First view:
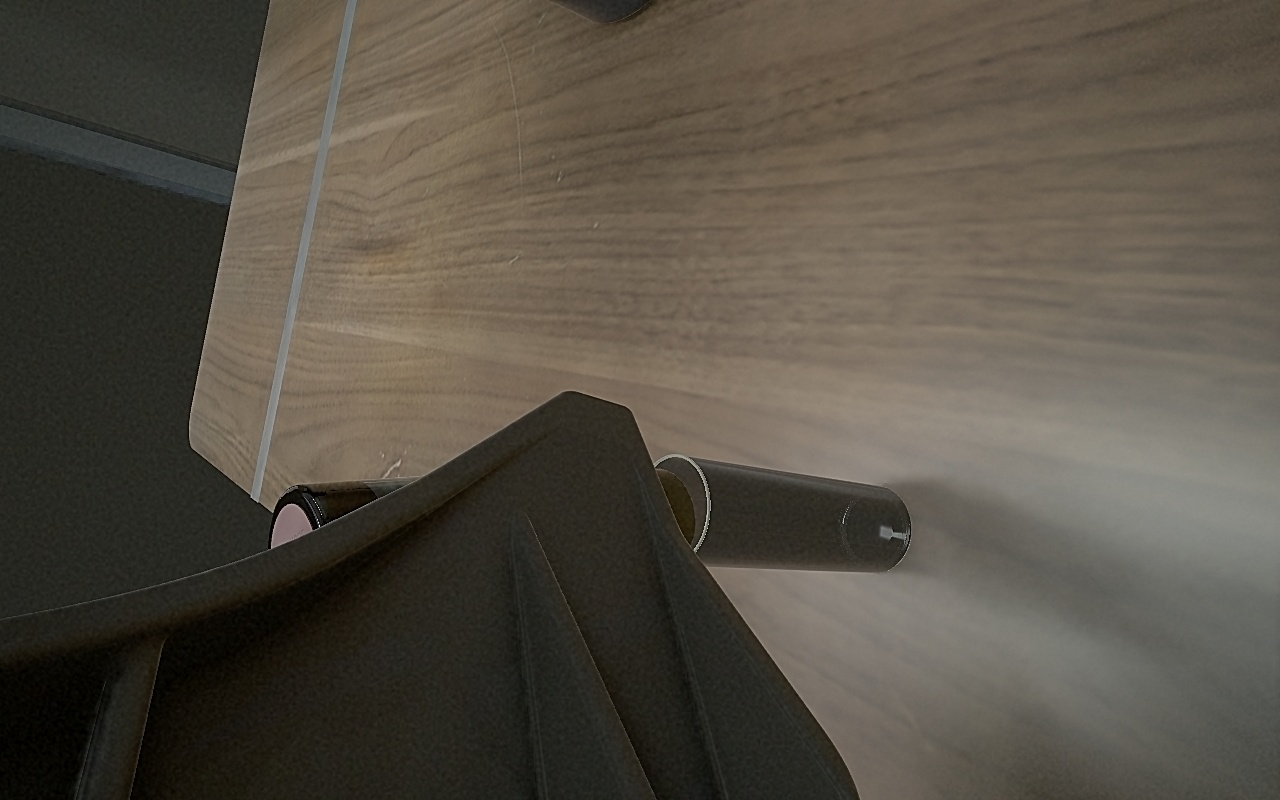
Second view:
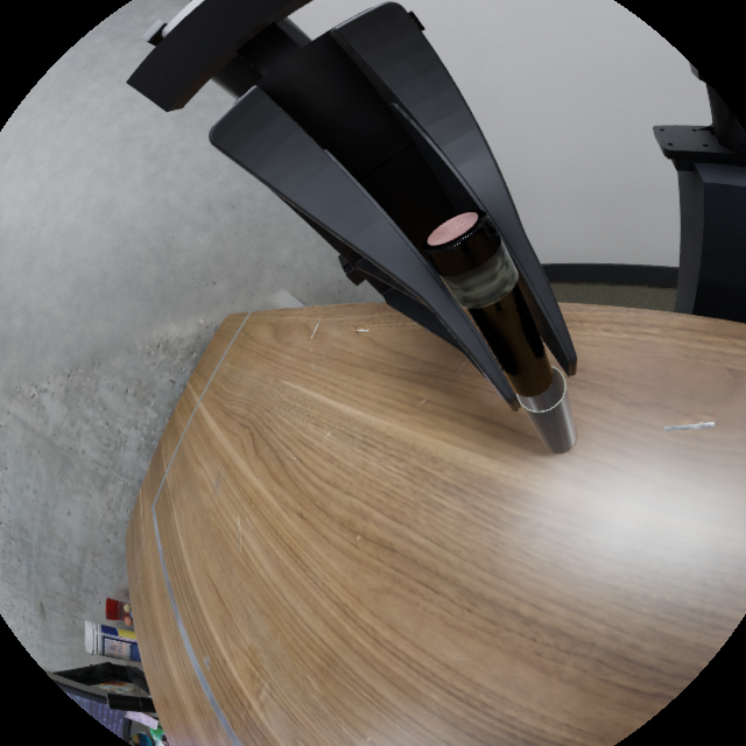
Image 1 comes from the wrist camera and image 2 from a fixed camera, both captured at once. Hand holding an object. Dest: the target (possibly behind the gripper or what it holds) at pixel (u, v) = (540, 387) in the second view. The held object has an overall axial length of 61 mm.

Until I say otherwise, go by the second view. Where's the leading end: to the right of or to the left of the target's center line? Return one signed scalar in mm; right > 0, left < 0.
-1.5
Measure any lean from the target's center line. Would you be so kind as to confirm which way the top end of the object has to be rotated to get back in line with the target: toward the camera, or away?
Toward
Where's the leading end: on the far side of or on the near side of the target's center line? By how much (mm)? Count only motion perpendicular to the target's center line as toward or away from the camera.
Far side, 2.4 mm
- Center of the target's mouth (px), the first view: (670, 509)
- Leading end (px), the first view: (662, 516)
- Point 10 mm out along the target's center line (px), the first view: (623, 505)
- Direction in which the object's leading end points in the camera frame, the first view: [0.73, 0.00, 0.68]
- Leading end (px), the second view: (532, 379)
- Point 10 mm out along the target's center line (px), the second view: (535, 373)
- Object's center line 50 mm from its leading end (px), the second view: (472, 261)
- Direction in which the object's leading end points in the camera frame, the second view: [0.61, 0.61, 0.51]
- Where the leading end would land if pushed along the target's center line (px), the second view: (534, 383)
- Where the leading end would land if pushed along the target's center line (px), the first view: (679, 518)
